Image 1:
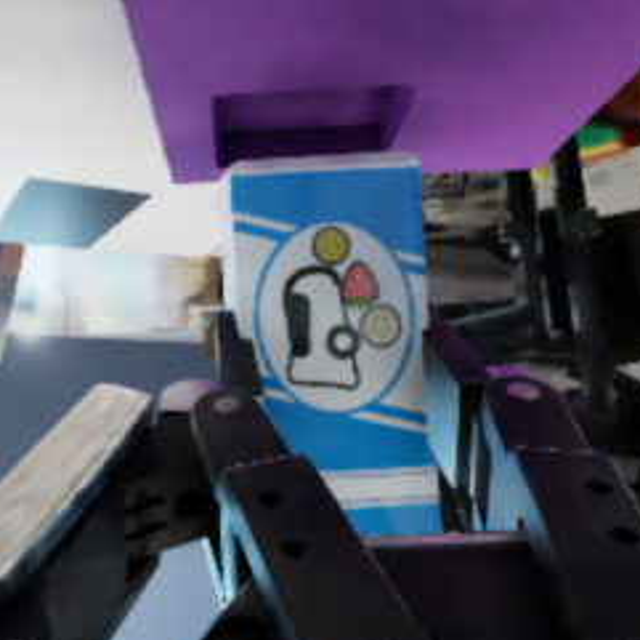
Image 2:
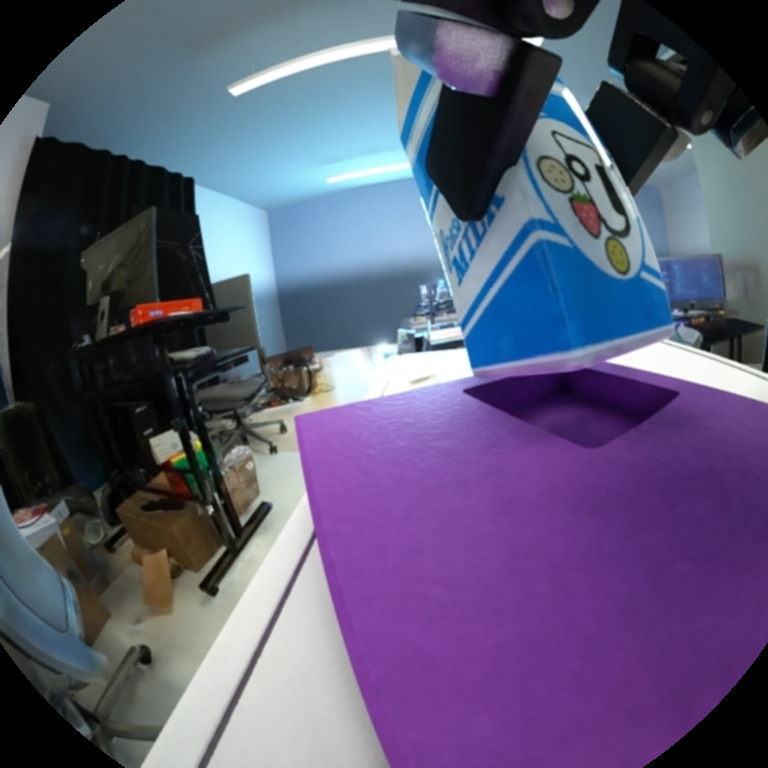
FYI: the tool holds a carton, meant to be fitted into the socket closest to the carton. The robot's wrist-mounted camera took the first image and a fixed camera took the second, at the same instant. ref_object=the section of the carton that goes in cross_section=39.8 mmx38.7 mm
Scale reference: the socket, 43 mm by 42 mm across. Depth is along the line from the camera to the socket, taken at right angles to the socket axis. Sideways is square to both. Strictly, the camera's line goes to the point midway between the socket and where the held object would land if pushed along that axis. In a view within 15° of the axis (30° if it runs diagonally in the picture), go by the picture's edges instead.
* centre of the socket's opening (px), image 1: (305, 132)
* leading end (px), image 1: (307, 165)
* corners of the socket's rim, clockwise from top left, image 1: (208, 94), (421, 82), (384, 162), (216, 170)
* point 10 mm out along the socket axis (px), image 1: (308, 174)
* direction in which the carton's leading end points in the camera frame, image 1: [-0.06, -1.00, -0.01]
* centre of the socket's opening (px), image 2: (573, 391)
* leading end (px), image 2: (574, 359)
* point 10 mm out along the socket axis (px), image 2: (574, 350)
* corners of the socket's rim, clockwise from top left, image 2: (456, 390), (563, 362), (683, 392), (592, 453)
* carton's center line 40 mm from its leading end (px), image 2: (525, 201)
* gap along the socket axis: 8 mm
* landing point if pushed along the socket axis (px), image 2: (573, 391)
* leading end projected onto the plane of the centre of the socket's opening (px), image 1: (305, 132)
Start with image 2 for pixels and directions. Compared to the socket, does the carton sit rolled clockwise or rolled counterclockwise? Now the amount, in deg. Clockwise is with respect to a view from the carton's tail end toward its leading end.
clockwise, 5.5 deg
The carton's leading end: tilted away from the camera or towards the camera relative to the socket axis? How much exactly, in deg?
towards, 8.3 deg
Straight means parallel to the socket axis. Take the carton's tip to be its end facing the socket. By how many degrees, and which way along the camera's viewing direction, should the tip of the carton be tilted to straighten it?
8.3° away from the camera
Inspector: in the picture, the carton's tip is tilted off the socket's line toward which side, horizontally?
Right
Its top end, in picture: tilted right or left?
left
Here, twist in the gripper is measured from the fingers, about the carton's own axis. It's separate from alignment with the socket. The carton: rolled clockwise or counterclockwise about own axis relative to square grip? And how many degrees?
clockwise, 1.4 deg
